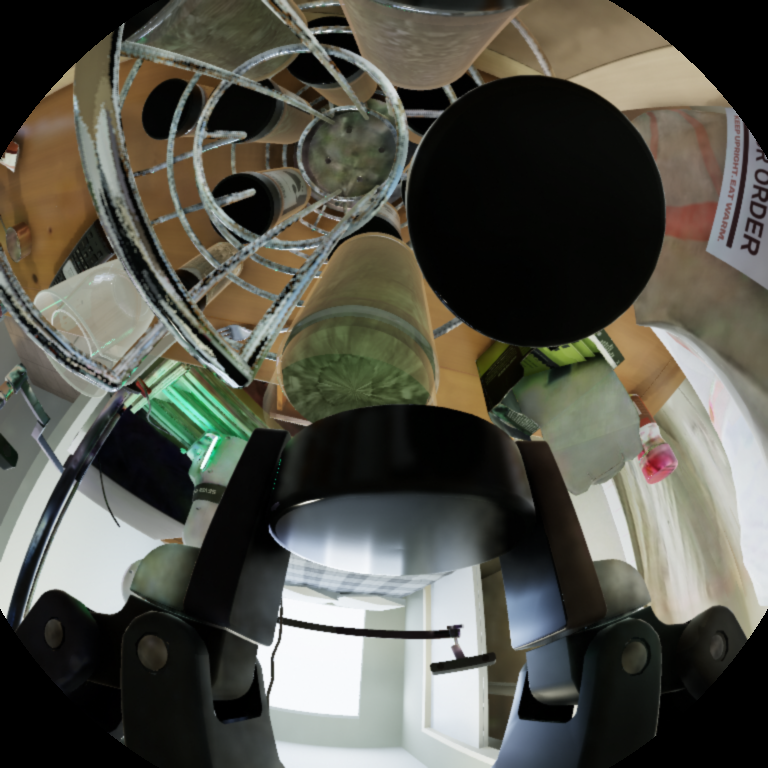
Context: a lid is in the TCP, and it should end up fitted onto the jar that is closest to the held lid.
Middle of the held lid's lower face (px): (400, 486)
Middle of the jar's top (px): (354, 390)
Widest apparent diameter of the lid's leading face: 241 px
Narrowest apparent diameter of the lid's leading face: 126 px
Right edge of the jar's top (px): (428, 396)
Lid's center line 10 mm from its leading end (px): (400, 536)
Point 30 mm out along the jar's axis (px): (338, 500)
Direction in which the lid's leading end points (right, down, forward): [0.03, -0.67, 0.74]
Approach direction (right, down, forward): [0.04, -0.66, 0.75]
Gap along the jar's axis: 26.9 mm
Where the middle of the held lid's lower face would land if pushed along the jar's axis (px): (400, 390)
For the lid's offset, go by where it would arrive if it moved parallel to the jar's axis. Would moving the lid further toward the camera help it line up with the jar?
No
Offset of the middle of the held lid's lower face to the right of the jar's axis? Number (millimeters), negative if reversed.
11.4
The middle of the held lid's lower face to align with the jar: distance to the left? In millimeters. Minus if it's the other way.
11.4
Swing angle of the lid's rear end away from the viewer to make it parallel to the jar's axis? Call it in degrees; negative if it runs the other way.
-0.8
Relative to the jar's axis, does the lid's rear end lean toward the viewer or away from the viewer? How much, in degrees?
Away, 0.8°
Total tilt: 1.0°
